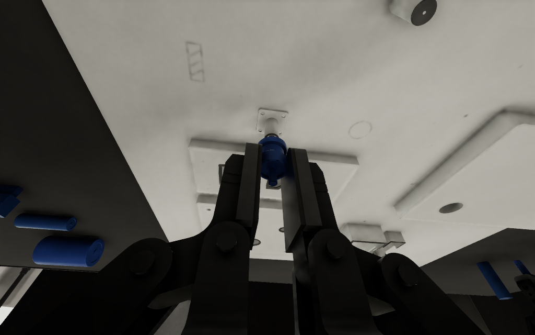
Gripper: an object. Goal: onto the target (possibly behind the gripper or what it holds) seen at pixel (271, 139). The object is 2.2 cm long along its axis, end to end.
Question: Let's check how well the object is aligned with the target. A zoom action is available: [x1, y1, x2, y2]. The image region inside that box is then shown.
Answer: [190, 80, 320, 210]
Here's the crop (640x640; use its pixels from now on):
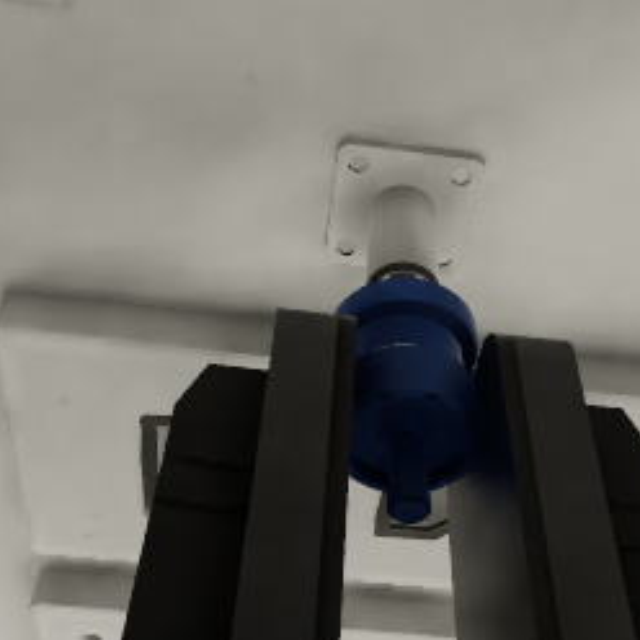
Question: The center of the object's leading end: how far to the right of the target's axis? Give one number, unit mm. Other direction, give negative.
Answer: 0
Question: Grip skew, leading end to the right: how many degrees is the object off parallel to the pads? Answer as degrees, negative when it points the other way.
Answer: 0
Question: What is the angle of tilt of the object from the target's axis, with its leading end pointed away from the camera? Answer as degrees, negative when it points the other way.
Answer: 1
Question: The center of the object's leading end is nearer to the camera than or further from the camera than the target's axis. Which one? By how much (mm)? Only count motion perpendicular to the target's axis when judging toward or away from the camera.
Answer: Nearer, 7 mm
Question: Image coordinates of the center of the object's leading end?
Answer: (402, 333)
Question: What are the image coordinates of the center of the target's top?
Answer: (402, 294)
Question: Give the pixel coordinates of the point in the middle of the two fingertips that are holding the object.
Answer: (406, 453)
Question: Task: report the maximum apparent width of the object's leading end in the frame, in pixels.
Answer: 148 px
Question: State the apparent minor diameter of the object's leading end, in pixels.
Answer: 113 px
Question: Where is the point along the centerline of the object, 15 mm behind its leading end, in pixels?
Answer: (404, 446)
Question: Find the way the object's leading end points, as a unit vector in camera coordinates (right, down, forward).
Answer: [0.00, -0.72, 0.69]
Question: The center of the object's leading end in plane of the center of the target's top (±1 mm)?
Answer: No
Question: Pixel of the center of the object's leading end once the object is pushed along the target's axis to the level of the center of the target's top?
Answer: (401, 242)
